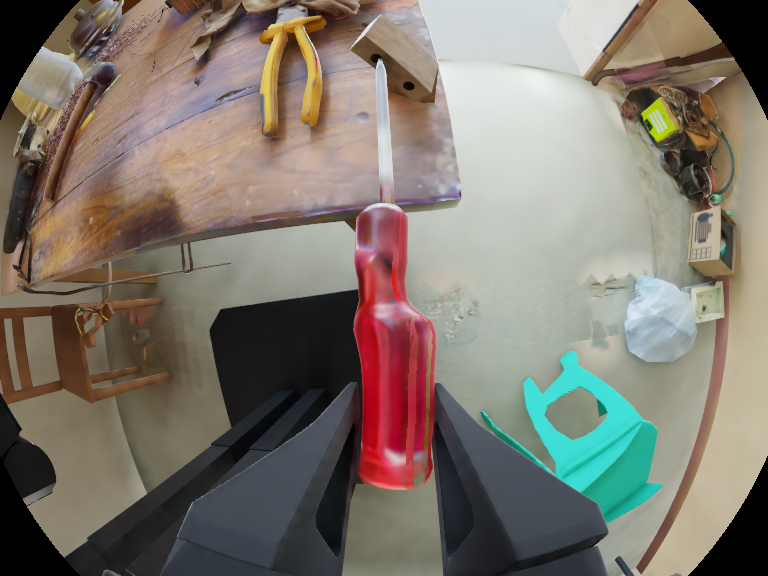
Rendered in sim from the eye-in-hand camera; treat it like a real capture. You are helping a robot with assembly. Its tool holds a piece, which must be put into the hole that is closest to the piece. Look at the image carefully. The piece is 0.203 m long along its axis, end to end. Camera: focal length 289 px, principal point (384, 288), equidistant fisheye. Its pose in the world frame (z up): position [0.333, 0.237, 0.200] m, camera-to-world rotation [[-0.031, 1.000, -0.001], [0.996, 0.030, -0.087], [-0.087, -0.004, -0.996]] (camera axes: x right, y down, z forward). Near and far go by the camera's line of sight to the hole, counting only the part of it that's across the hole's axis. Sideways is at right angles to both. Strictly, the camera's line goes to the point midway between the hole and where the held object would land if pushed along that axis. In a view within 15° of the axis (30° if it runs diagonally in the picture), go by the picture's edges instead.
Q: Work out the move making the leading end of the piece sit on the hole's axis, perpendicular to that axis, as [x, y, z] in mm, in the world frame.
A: [-0.4, -2.6, -0.5]
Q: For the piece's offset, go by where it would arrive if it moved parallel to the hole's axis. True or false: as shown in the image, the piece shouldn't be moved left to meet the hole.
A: False
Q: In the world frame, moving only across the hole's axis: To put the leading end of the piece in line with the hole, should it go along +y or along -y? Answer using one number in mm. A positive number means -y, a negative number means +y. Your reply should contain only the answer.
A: 3
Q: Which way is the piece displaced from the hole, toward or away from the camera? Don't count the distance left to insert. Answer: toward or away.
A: toward
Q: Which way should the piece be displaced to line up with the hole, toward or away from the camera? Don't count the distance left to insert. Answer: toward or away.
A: away
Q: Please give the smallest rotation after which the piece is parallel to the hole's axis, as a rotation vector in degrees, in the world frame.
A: [2, -7, -14]
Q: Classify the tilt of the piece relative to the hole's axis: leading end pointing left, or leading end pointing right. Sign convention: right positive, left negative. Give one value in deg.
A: -16
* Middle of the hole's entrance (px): (376, 58)
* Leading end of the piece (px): (380, 59)
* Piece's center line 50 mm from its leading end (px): (381, 121)
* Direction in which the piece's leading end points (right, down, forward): [-0.02, -0.99, 0.15]
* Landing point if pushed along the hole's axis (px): (380, 58)
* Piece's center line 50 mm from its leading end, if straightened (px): (352, 111)
